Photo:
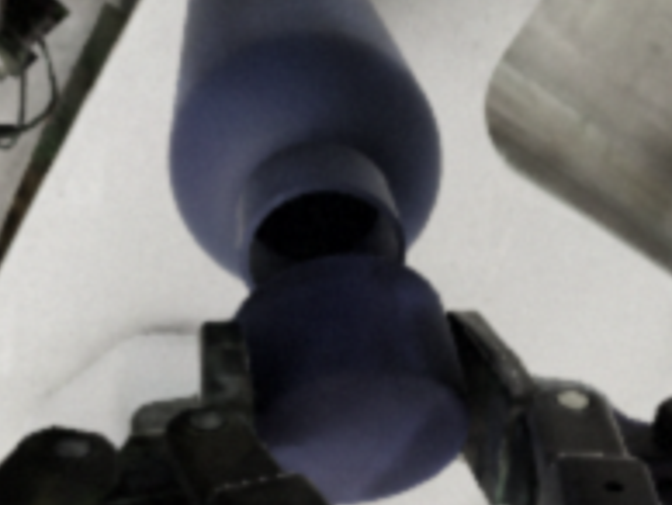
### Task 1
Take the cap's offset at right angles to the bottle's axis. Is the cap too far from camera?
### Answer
Yes

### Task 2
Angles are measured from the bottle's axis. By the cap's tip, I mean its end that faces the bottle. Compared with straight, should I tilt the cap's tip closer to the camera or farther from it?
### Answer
Farther from the camera.

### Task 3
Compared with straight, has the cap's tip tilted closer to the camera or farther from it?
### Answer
Closer to the camera.
